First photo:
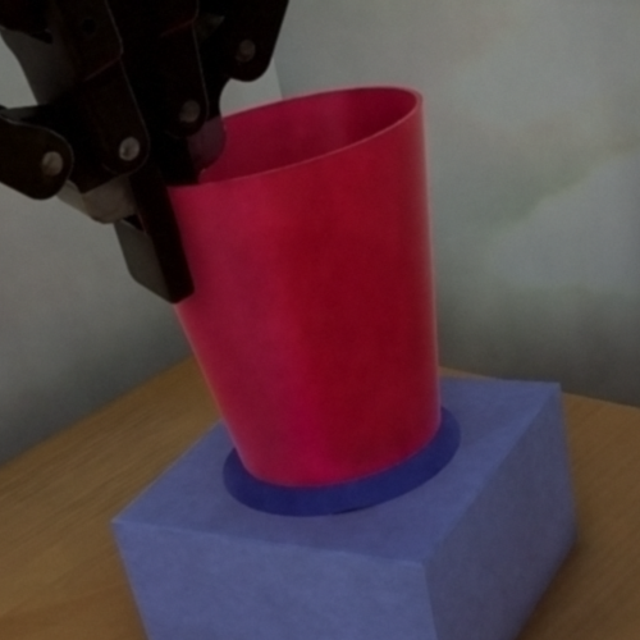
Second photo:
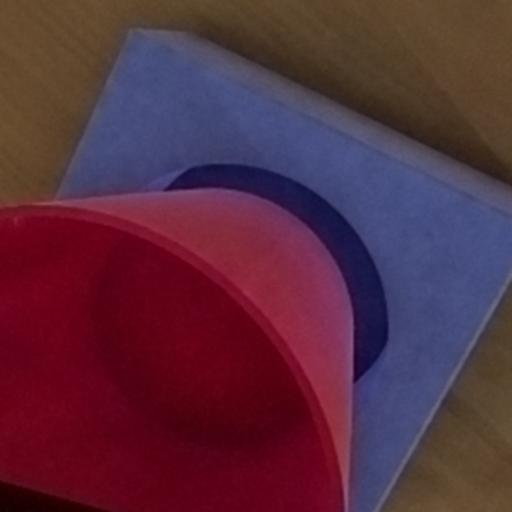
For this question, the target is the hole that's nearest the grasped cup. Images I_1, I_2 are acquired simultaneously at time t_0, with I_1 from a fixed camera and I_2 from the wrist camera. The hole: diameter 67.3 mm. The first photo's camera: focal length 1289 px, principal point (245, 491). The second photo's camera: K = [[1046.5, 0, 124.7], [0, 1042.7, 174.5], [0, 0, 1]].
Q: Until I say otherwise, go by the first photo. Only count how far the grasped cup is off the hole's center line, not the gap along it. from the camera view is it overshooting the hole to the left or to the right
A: to the right
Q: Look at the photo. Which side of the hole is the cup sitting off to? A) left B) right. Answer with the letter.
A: B
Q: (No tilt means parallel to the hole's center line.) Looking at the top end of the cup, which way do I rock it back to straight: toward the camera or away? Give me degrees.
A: Toward the camera, 2°
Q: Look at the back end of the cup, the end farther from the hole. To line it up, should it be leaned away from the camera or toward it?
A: Toward it
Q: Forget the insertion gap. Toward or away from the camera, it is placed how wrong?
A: Too far away from the camera
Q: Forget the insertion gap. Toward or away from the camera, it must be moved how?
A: Toward the camera
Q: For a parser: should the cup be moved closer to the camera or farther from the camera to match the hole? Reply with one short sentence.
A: It should be moved closer to the camera.
